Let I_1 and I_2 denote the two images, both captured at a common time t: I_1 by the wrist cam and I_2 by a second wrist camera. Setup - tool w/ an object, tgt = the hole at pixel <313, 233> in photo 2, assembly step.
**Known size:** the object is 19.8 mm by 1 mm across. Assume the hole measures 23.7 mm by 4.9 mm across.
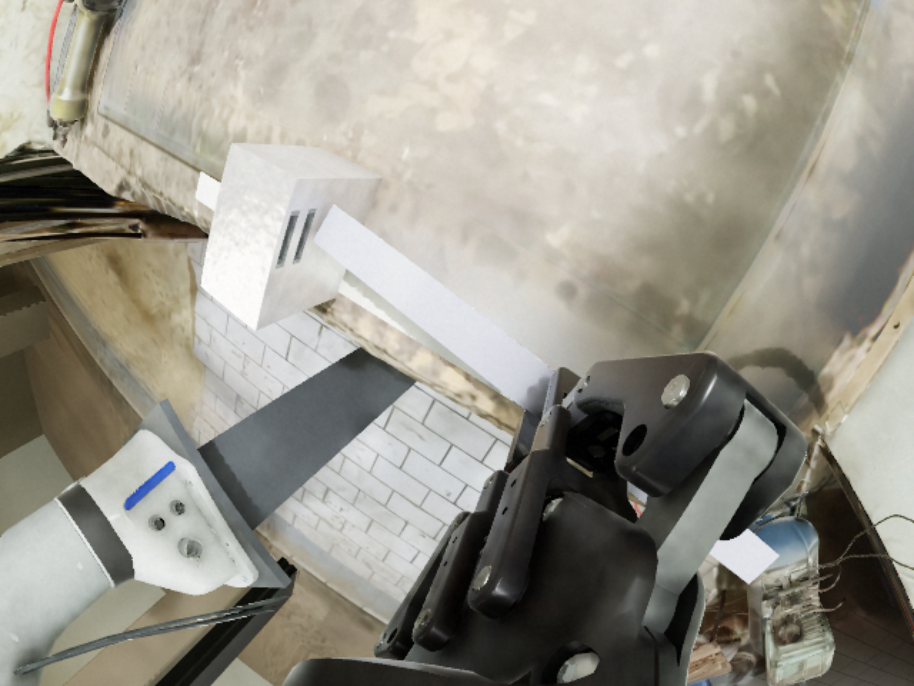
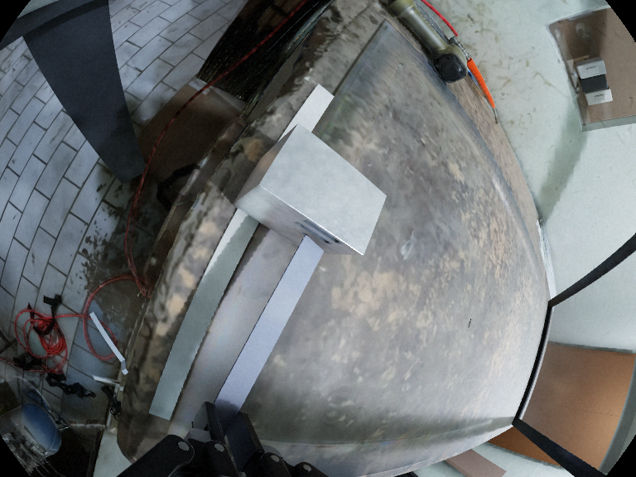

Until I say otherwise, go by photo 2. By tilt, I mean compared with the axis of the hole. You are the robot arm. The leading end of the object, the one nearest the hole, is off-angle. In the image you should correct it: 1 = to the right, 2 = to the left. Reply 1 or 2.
2
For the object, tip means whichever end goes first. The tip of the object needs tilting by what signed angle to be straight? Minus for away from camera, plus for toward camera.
+5°
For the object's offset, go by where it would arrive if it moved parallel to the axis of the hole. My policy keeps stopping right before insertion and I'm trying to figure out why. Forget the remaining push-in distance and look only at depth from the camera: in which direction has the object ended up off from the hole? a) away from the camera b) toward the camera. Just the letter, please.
a
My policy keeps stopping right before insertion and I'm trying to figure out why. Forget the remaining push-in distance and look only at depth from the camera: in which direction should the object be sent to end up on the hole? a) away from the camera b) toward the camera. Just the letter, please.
b
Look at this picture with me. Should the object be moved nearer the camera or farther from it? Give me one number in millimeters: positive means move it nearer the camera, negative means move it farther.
+10.1 mm
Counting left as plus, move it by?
3.3 mm
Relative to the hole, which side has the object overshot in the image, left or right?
Right
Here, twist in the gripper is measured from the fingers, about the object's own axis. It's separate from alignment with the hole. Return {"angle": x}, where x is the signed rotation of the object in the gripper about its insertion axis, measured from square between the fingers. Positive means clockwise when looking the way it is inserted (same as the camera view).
{"angle": 11}
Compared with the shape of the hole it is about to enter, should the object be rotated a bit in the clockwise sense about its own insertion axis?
No
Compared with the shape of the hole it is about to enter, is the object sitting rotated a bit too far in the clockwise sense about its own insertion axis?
Yes
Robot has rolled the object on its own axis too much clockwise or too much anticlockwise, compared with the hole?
clockwise
